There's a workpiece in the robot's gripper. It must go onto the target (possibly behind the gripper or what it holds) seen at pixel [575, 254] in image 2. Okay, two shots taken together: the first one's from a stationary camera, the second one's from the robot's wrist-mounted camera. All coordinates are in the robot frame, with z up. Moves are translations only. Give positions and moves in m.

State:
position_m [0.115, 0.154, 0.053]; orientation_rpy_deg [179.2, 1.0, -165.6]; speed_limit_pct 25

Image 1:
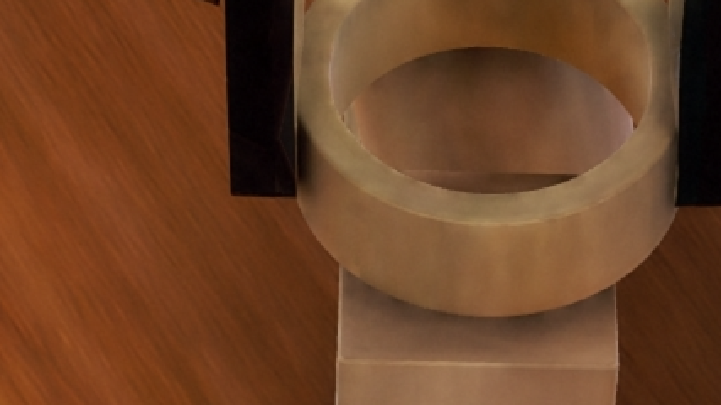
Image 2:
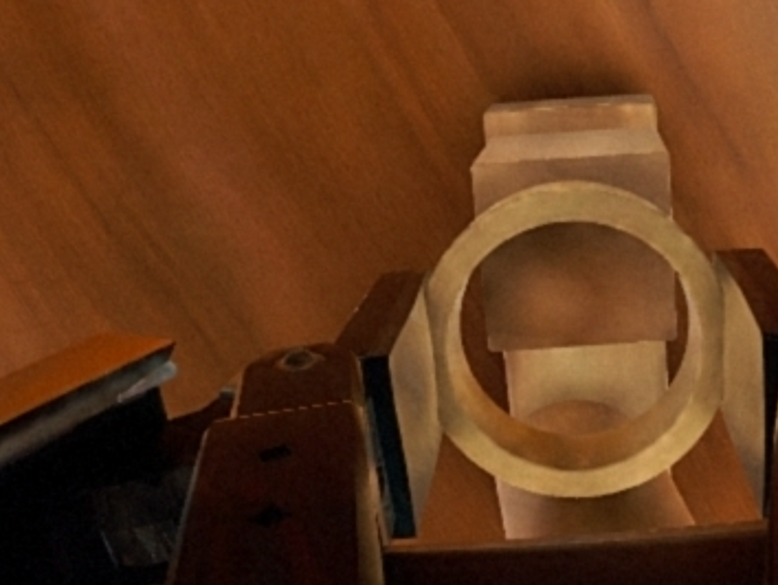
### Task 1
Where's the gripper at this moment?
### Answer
[0.115, 0.154, 0.053]
